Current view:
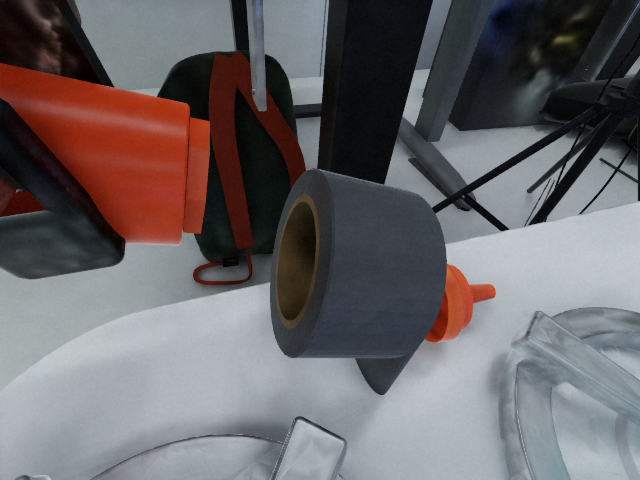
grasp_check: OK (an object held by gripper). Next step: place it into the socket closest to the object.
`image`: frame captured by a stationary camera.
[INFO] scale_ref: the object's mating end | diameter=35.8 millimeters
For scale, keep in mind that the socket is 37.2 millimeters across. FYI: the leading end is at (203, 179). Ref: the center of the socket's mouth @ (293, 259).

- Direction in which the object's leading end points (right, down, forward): [0.91, 0.07, 0.41]
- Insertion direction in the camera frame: [0.92, 0.14, 0.37]
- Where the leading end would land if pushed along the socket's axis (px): (308, 200)
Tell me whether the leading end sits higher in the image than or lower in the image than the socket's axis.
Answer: Higher
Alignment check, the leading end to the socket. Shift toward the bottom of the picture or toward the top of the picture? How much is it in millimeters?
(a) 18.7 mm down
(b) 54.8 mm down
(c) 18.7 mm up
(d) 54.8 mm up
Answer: a
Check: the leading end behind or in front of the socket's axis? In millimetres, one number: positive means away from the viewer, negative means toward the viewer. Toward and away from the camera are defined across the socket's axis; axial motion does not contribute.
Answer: -5.2
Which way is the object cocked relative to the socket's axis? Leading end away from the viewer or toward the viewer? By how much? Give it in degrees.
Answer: 3° away
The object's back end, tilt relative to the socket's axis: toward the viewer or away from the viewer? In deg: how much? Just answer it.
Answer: 3° toward
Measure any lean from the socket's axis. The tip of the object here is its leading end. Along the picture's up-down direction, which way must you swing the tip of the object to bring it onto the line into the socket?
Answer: Downward
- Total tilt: 5°
